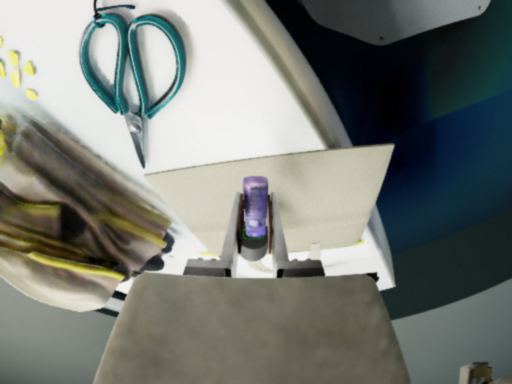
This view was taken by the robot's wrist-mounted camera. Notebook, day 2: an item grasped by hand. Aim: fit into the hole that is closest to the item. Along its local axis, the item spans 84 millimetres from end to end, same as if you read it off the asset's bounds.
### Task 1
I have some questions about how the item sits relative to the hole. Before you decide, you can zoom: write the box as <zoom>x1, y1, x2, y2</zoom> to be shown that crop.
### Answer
<zoom>200, 180, 300, 280</zoom>
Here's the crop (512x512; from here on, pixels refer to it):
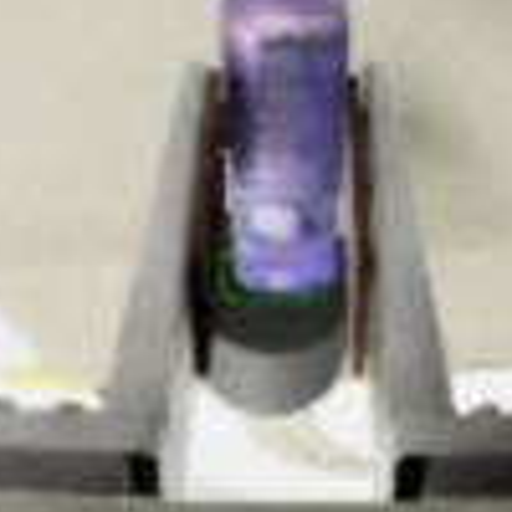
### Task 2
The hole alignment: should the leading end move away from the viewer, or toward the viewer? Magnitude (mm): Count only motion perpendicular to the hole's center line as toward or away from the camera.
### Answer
12.5 mm away
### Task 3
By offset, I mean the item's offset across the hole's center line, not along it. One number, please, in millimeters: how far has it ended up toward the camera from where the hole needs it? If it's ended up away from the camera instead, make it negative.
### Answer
+12.5 mm
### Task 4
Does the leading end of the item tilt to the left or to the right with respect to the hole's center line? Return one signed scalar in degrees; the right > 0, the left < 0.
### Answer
2
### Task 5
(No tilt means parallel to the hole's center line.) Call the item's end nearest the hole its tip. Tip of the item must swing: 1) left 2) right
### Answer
1
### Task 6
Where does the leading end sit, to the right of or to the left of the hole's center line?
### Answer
Right
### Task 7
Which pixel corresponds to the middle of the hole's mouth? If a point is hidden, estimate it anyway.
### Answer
(272, 275)
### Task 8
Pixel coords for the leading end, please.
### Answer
(286, 274)
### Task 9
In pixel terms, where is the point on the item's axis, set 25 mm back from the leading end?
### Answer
(286, 209)
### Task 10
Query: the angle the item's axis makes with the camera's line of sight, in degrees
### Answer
31
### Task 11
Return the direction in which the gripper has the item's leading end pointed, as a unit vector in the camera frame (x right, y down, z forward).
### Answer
[0.01, 0.65, 0.76]
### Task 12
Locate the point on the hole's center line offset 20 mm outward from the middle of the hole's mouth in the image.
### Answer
(273, 235)
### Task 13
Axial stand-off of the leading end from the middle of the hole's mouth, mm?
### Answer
Can't tell exactly from this far: probably 22 to 52 mm. A closer look would help.
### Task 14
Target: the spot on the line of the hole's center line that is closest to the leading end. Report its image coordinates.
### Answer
(274, 222)
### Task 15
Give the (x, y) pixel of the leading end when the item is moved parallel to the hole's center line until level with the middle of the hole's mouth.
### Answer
(283, 324)
